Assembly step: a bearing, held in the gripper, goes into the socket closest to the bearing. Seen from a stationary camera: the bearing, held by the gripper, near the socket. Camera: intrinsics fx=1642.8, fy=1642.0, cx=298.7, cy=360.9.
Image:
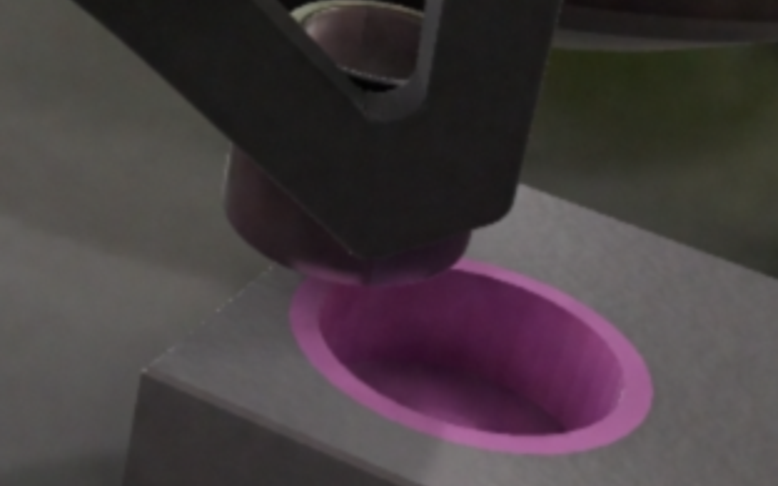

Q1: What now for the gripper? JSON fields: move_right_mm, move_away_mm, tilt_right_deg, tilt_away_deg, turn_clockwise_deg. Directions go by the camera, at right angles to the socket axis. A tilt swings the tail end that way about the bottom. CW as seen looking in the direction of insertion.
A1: {"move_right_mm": 14.8, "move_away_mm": -8.4, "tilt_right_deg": 1, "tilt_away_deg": 5, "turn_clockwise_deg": 0}
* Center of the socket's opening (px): [471, 344]
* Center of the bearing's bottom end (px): [345, 218]
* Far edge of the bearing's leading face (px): [364, 161]
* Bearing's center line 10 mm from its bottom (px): [363, 128]
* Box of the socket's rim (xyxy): [317, 265, 623, 435]
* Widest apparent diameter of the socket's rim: 315 px
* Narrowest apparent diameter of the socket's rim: 152 px
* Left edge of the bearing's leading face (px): [223, 189]
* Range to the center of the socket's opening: 15.7 cm
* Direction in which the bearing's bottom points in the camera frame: [-0.16, 0.80, 0.58]
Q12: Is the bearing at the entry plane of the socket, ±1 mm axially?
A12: No
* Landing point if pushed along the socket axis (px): [334, 266]
